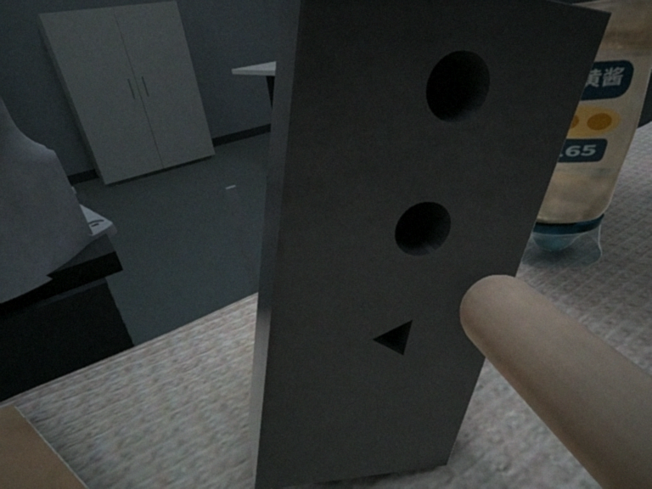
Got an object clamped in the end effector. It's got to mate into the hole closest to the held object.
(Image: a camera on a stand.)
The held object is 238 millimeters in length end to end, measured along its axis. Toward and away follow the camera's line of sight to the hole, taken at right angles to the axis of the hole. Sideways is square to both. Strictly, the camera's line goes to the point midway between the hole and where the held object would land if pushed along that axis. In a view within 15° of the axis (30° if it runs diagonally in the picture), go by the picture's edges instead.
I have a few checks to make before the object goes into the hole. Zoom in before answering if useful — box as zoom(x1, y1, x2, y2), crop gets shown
zoom(320, 179, 630, 489)
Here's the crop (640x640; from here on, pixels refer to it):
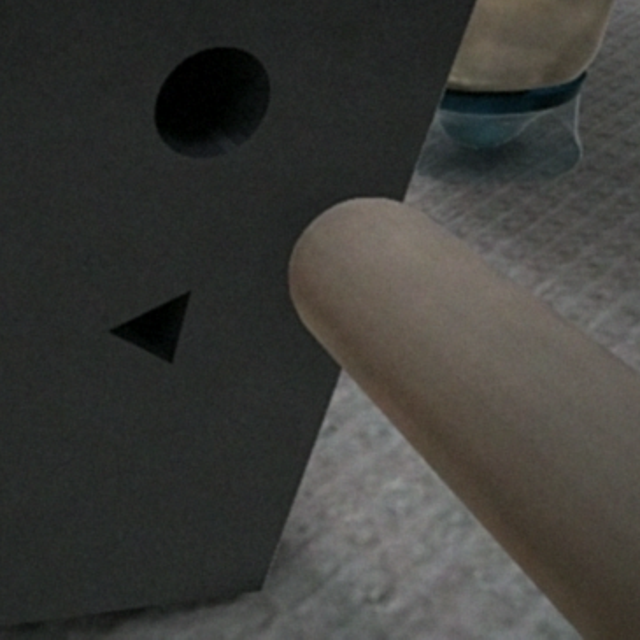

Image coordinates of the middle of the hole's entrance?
(213, 104)

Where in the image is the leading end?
(339, 248)

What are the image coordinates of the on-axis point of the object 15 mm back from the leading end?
(442, 339)

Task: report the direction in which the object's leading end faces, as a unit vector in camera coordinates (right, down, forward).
[-0.23, -0.38, 0.89]

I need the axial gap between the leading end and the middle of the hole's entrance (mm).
32.4

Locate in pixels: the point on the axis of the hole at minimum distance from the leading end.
(356, 236)

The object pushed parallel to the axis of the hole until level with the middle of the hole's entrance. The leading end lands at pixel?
(200, 113)

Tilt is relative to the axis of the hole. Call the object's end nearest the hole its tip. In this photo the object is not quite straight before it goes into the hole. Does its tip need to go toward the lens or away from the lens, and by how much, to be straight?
Toward the lens, 2°

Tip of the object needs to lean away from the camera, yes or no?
No

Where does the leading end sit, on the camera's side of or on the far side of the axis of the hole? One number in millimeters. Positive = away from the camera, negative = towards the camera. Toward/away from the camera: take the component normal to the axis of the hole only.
-0.3

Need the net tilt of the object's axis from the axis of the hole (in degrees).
3
